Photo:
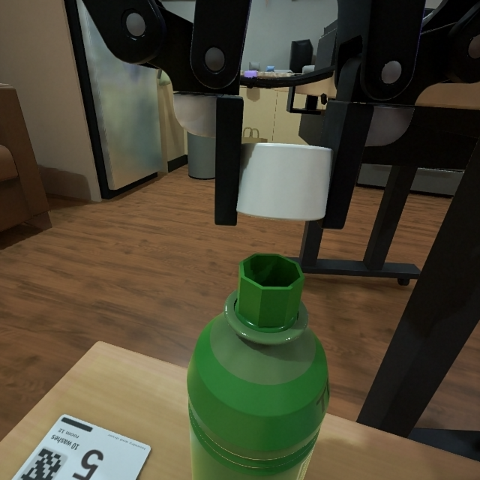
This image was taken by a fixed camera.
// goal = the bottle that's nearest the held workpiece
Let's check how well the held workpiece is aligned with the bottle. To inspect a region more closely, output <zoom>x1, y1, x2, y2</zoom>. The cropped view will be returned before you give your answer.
<zoom>160, 50, 410, 300</zoom>
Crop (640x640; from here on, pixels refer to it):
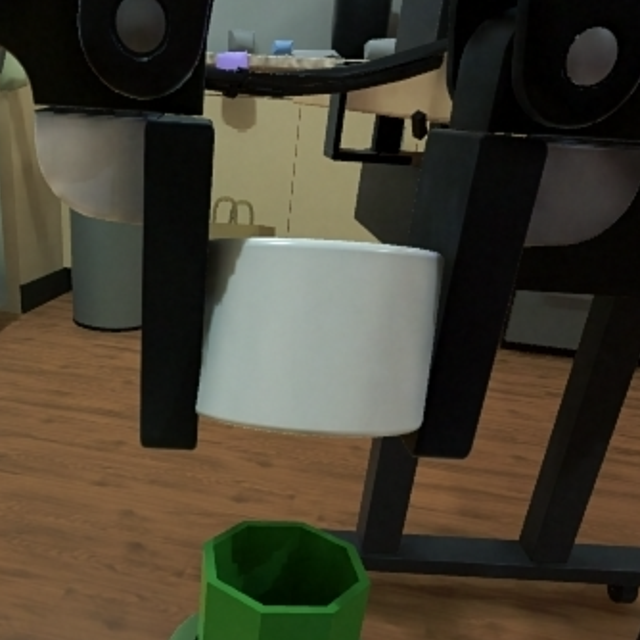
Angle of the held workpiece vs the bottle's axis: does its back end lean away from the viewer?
yes
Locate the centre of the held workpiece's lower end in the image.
(302, 415)
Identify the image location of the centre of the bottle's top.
(284, 562)
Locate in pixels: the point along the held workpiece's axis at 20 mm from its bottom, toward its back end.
(317, 253)
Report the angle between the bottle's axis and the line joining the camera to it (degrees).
56 degrees
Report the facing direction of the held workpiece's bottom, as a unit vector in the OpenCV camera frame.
[-0.06, 0.96, 0.26]
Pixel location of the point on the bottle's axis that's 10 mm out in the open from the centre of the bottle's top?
(291, 502)
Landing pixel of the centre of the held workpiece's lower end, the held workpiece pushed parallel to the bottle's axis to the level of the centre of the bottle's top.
(283, 561)
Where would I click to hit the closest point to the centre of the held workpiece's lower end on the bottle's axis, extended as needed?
(302, 416)
